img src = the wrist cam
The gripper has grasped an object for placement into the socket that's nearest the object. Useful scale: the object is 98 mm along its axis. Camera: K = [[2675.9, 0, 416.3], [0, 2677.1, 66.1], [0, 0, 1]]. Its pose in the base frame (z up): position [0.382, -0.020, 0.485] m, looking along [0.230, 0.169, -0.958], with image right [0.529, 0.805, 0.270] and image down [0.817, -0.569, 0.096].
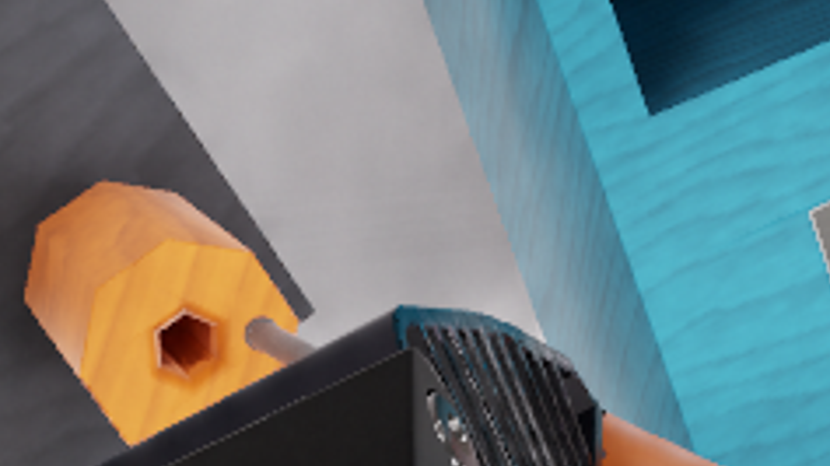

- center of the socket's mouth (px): x=190, y=348
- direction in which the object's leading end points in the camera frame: [-0.36, -0.08, 0.93]

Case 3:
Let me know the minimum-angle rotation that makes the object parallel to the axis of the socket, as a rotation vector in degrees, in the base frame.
[5, -2, 0]
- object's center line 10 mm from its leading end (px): x=287, y=348

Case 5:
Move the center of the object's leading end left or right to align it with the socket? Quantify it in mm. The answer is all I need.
left, 4 mm

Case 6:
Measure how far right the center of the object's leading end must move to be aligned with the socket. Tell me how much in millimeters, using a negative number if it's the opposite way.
-4
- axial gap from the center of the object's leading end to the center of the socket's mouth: 12 mm
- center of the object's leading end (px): x=256, y=330

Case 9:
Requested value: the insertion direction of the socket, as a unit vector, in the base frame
[0.00, 0.00, -1.00]
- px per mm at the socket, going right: 9.5

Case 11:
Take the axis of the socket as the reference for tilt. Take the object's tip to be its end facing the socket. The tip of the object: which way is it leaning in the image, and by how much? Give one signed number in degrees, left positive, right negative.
5.5°

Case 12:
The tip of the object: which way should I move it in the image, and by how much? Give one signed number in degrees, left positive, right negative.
-5.5°

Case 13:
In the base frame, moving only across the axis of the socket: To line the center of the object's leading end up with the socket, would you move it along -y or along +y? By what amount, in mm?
-y, 6 mm
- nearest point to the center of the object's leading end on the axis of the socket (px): x=213, y=372

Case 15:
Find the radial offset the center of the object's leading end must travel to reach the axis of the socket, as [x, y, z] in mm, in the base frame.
[0.9, -5.8, 0.0]

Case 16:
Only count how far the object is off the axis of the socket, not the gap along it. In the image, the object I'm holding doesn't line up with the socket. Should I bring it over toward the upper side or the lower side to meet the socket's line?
lower
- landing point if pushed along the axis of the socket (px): x=231, y=308
